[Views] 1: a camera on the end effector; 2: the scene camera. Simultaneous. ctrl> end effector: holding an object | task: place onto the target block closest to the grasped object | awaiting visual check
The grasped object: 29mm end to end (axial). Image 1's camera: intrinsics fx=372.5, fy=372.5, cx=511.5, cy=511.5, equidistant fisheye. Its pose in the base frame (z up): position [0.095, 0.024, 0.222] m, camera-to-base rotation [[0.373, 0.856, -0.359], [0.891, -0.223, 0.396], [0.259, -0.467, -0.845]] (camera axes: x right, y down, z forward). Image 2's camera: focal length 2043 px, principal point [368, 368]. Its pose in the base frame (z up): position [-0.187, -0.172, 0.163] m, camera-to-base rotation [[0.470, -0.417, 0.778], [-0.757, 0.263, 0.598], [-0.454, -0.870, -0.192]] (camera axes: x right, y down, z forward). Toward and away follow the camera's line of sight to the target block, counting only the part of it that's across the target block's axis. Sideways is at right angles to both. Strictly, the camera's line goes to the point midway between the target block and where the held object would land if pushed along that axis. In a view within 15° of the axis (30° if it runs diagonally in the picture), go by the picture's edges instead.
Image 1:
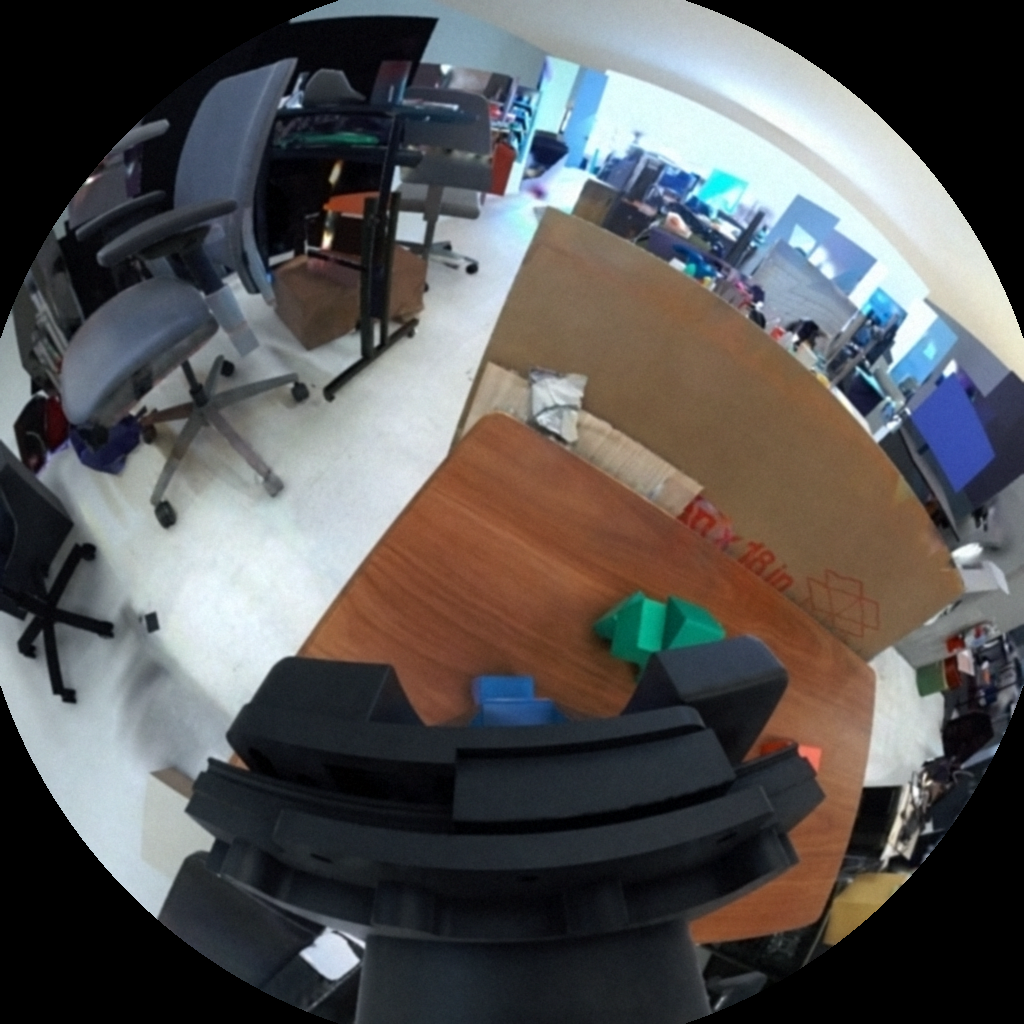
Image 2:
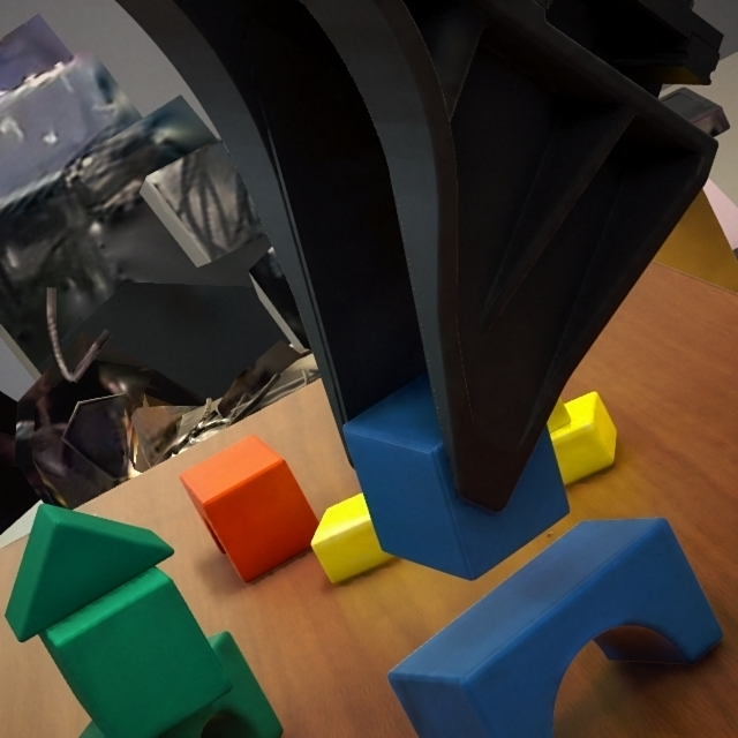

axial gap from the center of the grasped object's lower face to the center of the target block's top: 16.8 mm
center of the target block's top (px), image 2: [526, 593]
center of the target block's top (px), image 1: [508, 732]
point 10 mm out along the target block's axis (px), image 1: [513, 734]
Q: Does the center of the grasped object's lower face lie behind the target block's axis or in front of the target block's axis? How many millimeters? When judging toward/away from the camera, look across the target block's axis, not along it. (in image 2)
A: in front, 2.1 mm
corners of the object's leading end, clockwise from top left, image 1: [486, 698], [547, 697], [548, 755], [486, 755]
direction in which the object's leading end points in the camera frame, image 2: [0.27, 0.88, 0.39]
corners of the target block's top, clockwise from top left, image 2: [381, 674], [581, 517], [668, 514], [462, 680]
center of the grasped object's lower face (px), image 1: [517, 727]
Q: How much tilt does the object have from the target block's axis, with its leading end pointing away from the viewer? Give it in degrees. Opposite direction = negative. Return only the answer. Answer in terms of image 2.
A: 12
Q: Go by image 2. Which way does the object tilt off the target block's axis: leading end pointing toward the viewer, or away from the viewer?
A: away
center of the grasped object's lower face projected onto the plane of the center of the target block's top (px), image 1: [508, 725]
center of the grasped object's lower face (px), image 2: [475, 532]
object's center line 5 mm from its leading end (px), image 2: [469, 511]
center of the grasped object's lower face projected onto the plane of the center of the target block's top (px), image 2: [513, 604]
